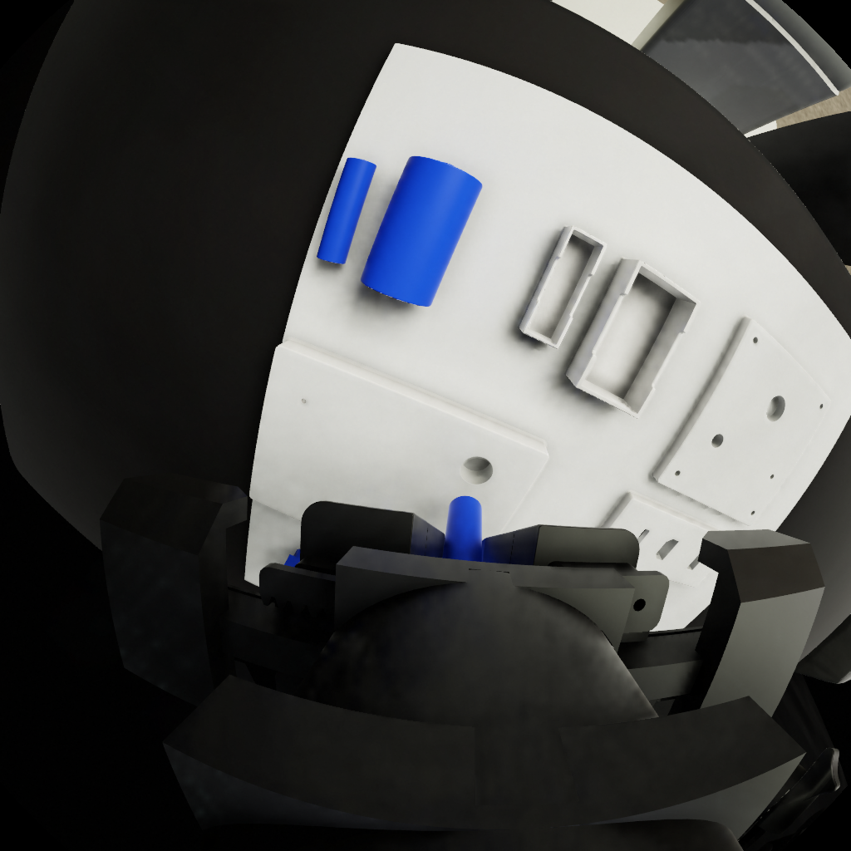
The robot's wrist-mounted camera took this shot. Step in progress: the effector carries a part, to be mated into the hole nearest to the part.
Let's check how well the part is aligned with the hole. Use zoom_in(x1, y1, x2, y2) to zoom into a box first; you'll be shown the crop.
zoom_in(380, 420, 540, 580)
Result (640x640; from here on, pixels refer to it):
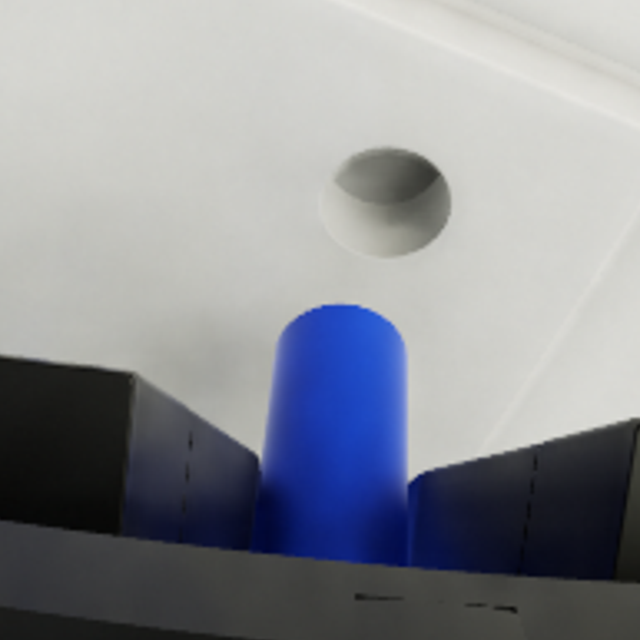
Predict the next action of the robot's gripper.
Swing the part's back end 2° away from the camera, pivoting on its leading end. Shift the part 0.005 m right and 0.008 m towards the camera. Then guide it straight in.
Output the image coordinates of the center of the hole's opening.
(385, 204)
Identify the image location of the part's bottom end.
(341, 356)
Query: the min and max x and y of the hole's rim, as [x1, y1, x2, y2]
[321, 148, 450, 258]
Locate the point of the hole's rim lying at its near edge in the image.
(386, 148)
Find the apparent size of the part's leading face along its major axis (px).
133 px
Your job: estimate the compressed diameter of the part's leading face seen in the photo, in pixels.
108 px
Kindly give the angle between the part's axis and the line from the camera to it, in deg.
35°
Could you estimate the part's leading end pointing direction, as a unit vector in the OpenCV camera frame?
[0.12, -0.38, 0.92]
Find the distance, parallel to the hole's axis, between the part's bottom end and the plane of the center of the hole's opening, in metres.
0.022 m
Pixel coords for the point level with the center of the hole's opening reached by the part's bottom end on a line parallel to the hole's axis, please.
(344, 257)
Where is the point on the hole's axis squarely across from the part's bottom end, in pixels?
(387, 301)
